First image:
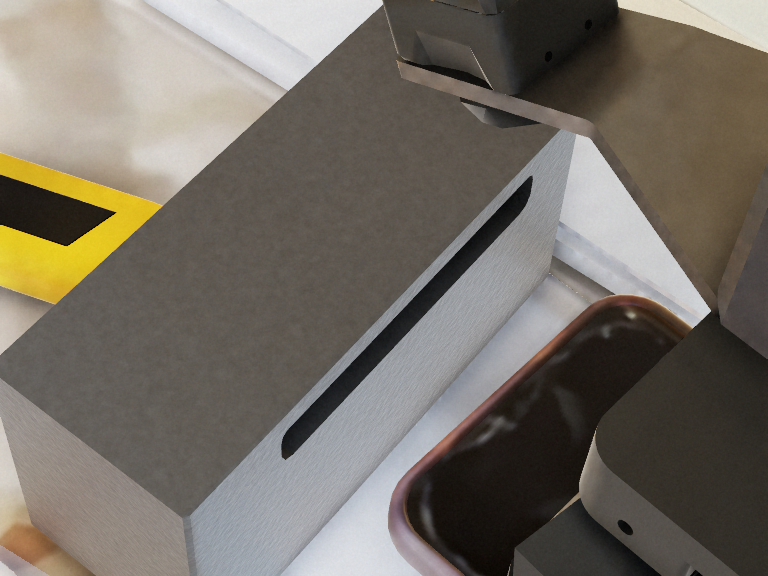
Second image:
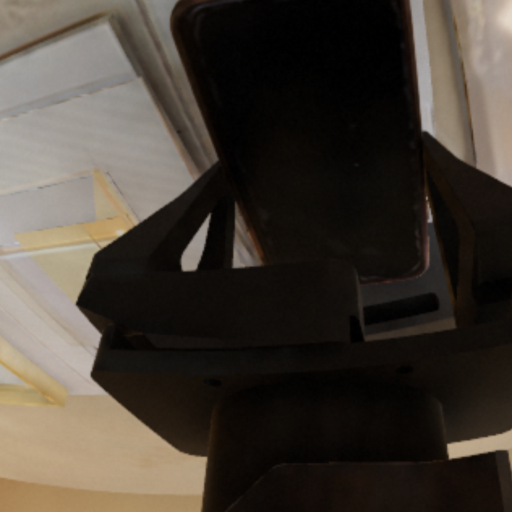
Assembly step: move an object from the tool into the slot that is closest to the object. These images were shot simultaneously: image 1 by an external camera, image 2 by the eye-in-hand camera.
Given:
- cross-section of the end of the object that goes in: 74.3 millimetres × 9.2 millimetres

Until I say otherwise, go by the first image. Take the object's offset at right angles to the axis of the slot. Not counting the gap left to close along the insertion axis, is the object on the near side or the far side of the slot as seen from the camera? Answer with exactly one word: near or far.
far
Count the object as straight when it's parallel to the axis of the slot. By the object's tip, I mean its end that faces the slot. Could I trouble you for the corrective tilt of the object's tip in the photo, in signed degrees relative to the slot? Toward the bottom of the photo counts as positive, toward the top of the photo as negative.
+4°
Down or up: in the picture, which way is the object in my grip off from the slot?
down
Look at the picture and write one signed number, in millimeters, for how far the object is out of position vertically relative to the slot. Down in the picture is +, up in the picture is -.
+3.7 mm
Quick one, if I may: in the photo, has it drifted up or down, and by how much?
Down, 3.7 mm
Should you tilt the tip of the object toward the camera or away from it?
toward
